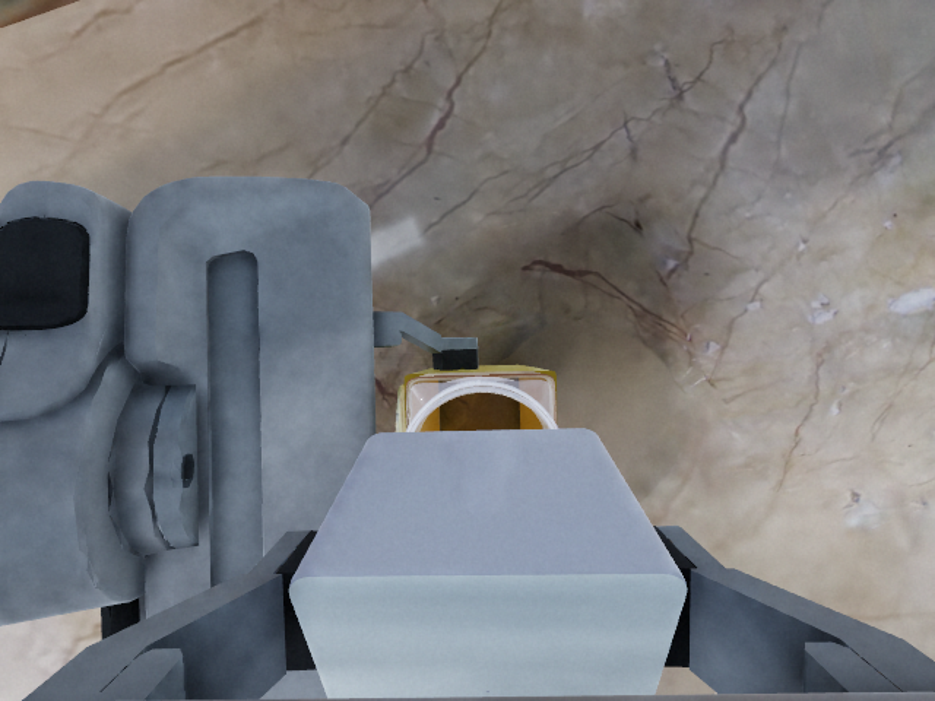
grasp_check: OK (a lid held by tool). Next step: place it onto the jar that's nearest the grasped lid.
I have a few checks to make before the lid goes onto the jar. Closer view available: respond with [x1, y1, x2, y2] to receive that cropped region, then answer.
[300, 251, 750, 701]
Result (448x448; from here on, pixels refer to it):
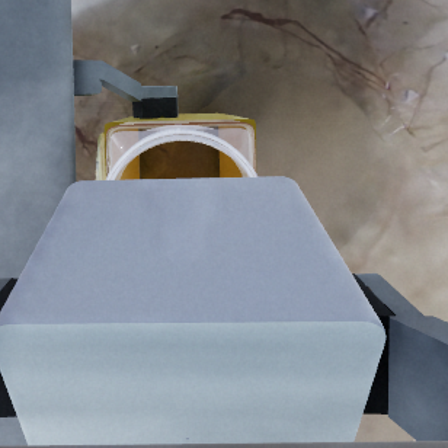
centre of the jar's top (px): (182, 219)
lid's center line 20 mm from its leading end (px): (185, 346)
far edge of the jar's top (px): (187, 304)
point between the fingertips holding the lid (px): (182, 303)
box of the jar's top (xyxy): [99, 135, 267, 303]
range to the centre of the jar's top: 11.3 cm
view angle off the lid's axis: 48 degrees
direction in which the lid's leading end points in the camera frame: [0.02, -0.42, 0.91]
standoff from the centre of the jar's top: 0.0151 m
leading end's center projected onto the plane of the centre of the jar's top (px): (182, 241)
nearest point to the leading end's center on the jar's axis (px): (184, 237)

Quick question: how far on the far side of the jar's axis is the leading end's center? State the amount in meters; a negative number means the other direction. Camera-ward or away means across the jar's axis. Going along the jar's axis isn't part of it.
0.0063

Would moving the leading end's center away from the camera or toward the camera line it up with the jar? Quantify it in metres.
toward, 0.0063 m

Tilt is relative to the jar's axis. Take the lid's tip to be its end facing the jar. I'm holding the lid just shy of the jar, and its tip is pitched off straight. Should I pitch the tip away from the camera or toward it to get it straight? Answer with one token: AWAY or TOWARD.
AWAY

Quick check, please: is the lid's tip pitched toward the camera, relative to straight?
Yes
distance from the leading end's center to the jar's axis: 0.0063 m
